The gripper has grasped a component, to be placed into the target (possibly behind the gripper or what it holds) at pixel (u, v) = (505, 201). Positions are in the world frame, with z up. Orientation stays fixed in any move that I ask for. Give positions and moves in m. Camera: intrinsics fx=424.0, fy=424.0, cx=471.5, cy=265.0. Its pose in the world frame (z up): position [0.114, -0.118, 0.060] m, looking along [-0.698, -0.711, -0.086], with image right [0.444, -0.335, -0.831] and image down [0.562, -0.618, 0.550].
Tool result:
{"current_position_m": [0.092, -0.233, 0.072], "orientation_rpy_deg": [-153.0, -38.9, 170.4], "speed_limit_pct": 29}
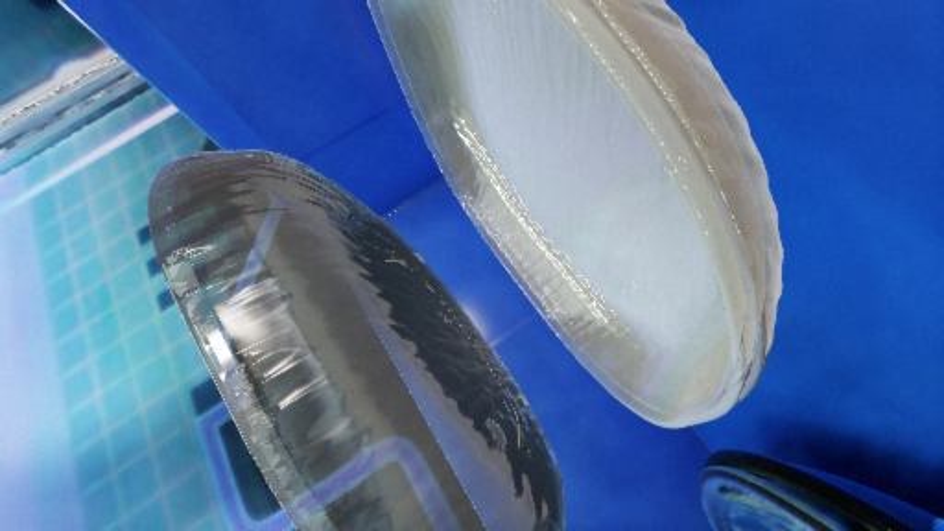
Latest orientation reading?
[-153.0, -38.9, 170.4]

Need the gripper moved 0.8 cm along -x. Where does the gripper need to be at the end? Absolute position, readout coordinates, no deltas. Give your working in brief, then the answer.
Now at [0.092, -0.233, 0.072]
Move by [-0.008, 0.000, 0.000]
x: 0.092 - 0.008 = 0.084
y: -0.233 + 0.000 = -0.233
z: 0.072 + 0.000 = 0.072
So: [0.084, -0.233, 0.072]
